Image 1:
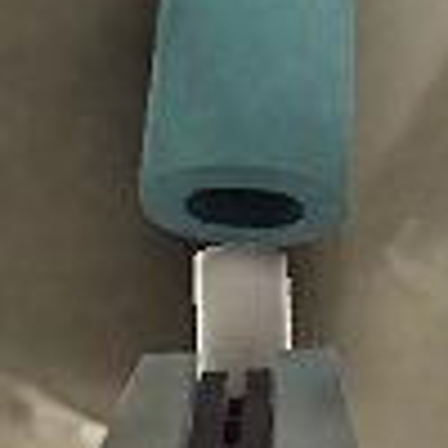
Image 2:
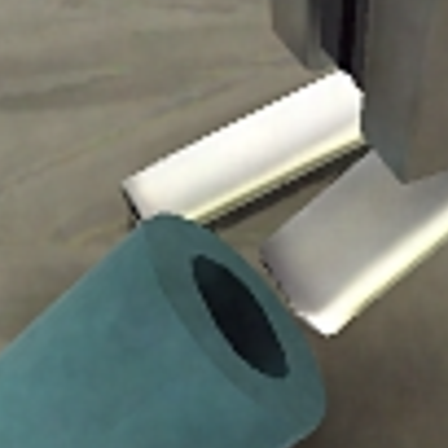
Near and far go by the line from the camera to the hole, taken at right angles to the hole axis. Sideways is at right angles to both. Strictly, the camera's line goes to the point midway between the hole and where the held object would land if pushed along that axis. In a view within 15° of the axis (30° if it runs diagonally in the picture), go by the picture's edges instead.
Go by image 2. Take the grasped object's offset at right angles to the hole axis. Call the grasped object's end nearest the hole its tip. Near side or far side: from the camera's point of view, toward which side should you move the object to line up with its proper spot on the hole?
Near side
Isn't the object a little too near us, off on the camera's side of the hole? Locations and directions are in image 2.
No
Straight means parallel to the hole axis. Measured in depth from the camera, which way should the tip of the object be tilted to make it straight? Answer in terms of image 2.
Away from the camera
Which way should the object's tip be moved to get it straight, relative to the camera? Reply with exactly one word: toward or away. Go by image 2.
away
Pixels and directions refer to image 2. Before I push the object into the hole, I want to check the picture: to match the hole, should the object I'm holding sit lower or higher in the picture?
higher
